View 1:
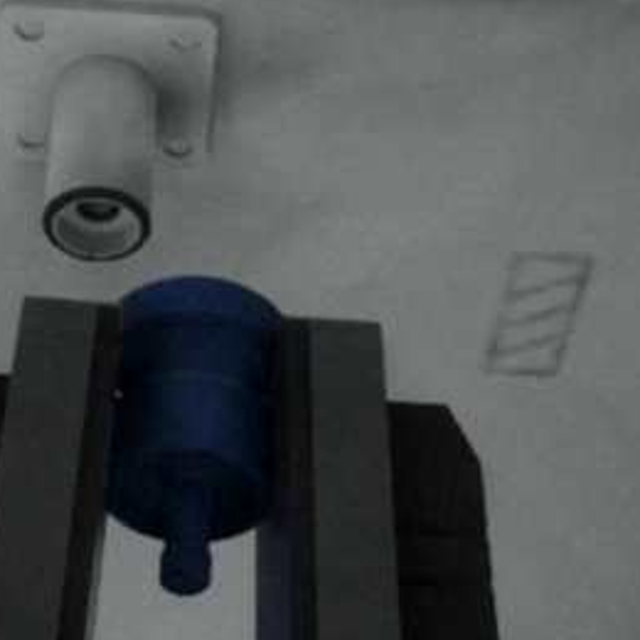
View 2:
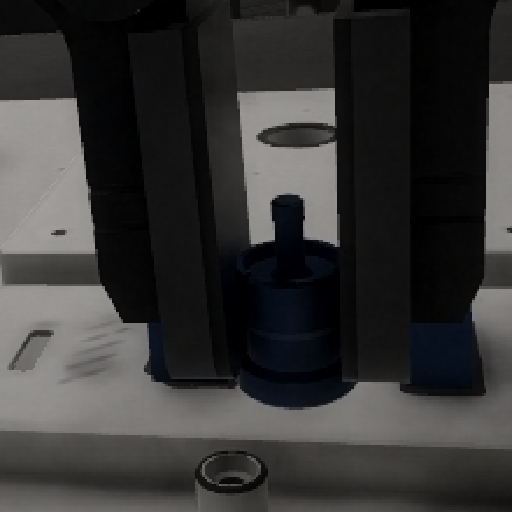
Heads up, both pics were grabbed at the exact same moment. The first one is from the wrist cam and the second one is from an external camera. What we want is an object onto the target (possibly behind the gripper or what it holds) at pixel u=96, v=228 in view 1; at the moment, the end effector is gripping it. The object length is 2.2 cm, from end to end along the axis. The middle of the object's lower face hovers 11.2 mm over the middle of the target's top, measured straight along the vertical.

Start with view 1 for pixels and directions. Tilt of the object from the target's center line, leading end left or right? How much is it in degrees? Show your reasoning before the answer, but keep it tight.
Leading end at (197, 331)
20 mm back along its center line: (185, 564)
If it were straight, that would be at (191, 561)
The difference has a component of 5.1 px left
At about 14.93 px/mm, that's 5.1 / 14.93 = 0.3 mm
Its tail end leans asin(0.3 / 20) = 1° that way, so its leading end points right
Answer: Right, 1 degree
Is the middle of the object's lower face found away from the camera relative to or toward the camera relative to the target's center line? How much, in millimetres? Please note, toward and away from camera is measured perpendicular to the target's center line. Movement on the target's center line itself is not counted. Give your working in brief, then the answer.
View 1: leading end at (197, 331), target at (96, 228)
View 2: leading end at (297, 378), target at (230, 469)
Let g be the gap along the axis, d the offset away from view 1's camera, and s the offset to the right in view 1
s ≈ 7.9 mm
In view 1 it looks 7.0 mm out along the axis: 0.74 g + 0.67 d - 0.02 s = 7.0
In view 2 it looks 9.6 mm out along the axis: 0.83 g - 0.55 d - 0.08 s = 9.6
Solving: g = 11.2 mm, d = -1.7 mm
Answer: Toward, 1.7 mm
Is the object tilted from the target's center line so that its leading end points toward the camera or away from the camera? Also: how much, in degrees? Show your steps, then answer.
If it were straight, the object would be seen about 51° from end-on
It's seen about 52° from end-on
Its tail end leans 52 - 51 = 1° away from the camera, so its leading end points toward the camera
Answer: Toward, 1 degree
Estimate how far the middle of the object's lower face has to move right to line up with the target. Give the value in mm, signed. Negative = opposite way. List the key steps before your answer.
Leading end at (197, 331), target at (96, 228)
Gap along the axis ≈ 11.2 mm
Pushed straight on, it lands at (199, 219)
Its miss has a component of 102.6 px right
Scale that way ≈ 12.96 px/mm
Offset = 102.6 / 12.96 = 7.9 mm
Answer: -7.9
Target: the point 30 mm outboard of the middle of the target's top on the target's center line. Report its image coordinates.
(72, 556)
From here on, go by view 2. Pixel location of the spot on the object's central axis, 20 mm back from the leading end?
(287, 213)
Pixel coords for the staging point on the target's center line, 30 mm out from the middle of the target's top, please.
(215, 229)
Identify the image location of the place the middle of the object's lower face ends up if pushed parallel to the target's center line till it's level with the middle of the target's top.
(300, 463)
